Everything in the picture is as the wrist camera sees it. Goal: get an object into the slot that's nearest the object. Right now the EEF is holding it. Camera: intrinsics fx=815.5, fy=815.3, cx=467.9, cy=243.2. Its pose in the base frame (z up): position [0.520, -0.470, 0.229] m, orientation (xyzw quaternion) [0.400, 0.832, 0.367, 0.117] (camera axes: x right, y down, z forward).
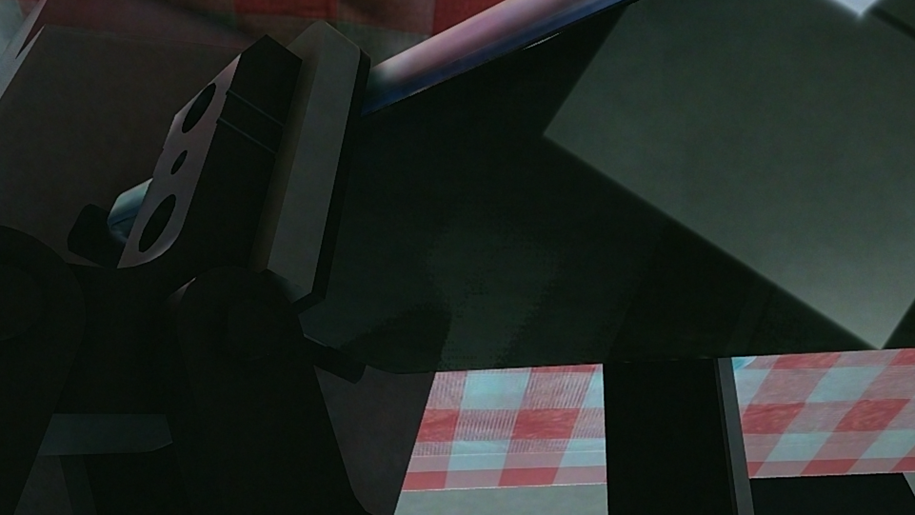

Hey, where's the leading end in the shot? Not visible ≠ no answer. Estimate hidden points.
[264, 297]
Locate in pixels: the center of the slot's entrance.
[236, 302]
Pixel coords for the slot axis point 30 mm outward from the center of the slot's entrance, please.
[301, 290]
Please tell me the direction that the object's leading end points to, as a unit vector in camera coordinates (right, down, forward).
[-0.66, 0.15, 0.73]
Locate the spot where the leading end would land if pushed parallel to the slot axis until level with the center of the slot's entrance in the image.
[230, 303]
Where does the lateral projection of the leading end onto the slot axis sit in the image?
[270, 296]
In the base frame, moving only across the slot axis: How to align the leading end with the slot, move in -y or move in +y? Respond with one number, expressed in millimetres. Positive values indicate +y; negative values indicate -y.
+1.4
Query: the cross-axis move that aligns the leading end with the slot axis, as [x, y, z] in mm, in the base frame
[-0.3, 1.4, -0.7]
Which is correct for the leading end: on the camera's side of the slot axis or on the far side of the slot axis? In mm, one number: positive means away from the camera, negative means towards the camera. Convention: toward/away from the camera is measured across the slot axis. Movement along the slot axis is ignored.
-1.5
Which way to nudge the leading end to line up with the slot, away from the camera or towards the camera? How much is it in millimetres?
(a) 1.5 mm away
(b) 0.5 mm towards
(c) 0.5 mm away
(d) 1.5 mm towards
a
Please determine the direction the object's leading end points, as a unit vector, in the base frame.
[0.88, -0.06, -0.48]
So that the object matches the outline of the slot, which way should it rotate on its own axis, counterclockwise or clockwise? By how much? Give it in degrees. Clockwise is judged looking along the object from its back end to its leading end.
0 deg
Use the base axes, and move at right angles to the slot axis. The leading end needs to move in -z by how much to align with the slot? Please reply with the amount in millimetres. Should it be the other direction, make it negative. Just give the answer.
+0.7
